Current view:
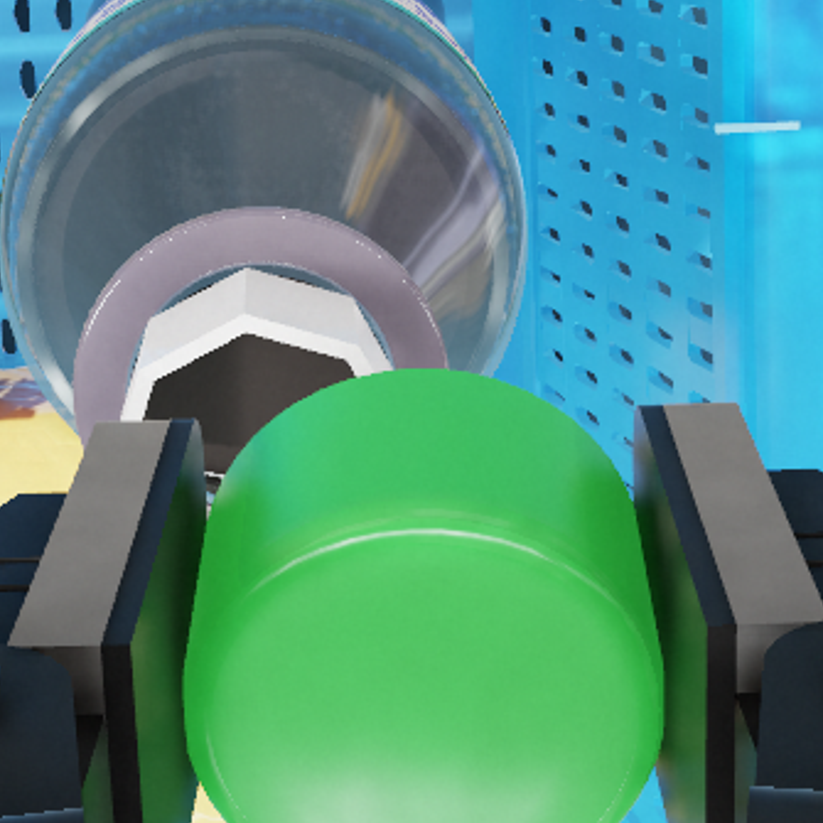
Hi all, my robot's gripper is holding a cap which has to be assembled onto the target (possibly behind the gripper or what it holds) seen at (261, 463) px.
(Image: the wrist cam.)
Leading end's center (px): [422, 563]
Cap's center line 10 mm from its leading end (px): [423, 644]
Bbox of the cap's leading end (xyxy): [203, 368, 640, 743]
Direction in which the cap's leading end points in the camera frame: [-0.01, -0.40, 0.92]
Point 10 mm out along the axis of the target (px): [260, 504]
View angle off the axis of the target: 19°
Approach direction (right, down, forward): [-0.07, -0.22, 0.97]
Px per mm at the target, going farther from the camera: 11.6
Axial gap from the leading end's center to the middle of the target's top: 29.6 mm
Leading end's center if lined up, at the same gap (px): [258, 599]
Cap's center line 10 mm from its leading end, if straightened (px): [432, 618]
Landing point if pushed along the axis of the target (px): [400, 432]
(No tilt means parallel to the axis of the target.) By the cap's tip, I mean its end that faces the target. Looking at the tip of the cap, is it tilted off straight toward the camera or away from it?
Toward
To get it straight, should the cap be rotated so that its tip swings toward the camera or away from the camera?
Away from the camera
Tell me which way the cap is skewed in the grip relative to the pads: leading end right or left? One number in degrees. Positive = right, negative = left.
0
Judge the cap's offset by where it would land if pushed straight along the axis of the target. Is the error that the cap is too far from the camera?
No
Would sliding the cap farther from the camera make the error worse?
No
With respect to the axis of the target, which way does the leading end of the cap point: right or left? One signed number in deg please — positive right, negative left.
4
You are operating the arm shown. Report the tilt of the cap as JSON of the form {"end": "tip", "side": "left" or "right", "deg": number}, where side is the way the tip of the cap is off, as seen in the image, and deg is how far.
{"end": "tip", "side": "right", "deg": 4}
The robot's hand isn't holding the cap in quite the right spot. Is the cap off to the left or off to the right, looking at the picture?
It's off to the right.
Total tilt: 11°
